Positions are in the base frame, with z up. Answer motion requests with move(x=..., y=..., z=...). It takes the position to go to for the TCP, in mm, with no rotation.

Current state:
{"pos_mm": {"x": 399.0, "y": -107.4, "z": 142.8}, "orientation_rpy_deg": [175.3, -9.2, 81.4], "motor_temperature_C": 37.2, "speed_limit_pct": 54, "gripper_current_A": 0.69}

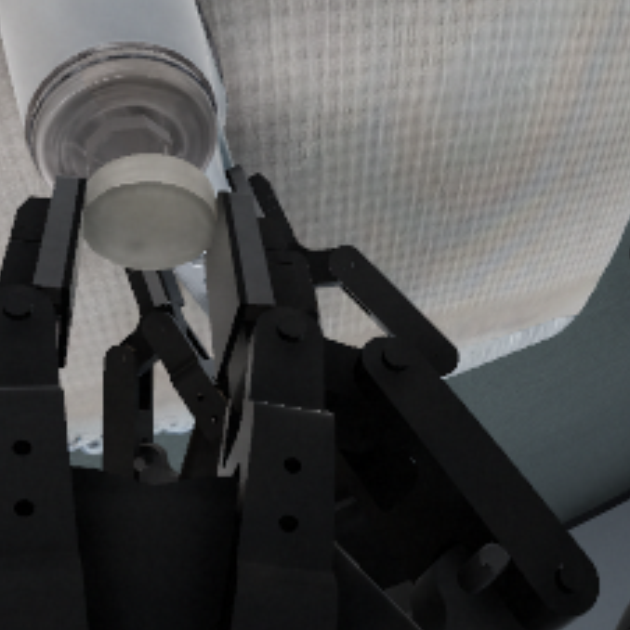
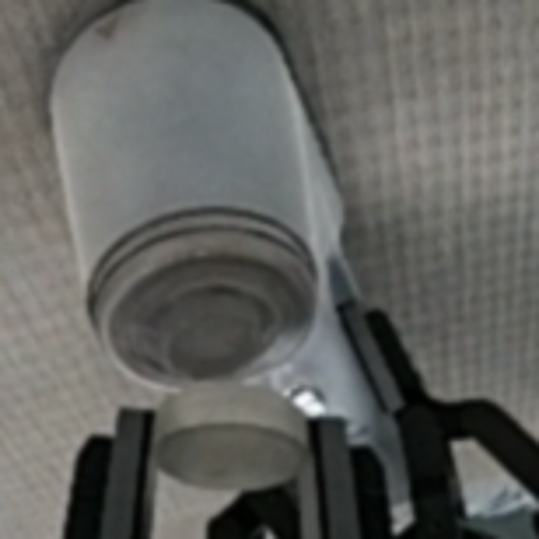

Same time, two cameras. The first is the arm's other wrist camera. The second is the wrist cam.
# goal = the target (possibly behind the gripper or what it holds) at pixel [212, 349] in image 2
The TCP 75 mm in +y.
move(x=399.0, y=-32.4, z=142.8)
